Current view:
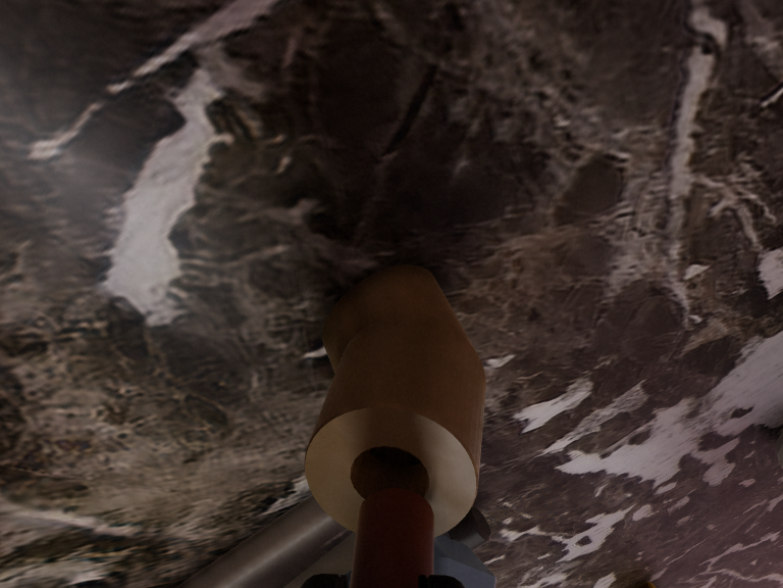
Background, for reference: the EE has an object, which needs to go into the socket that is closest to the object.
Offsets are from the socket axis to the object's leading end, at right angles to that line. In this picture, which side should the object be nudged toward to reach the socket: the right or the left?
It should be nudged toward the left.
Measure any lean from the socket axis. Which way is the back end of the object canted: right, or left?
It's canted right.
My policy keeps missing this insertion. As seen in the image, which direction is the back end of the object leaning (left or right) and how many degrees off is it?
Right, 5.6 degrees
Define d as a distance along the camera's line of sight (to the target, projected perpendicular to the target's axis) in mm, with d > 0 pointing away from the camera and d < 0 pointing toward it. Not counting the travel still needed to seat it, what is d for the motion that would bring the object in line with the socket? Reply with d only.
-4.0
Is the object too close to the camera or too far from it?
Too far
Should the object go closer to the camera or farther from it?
Closer
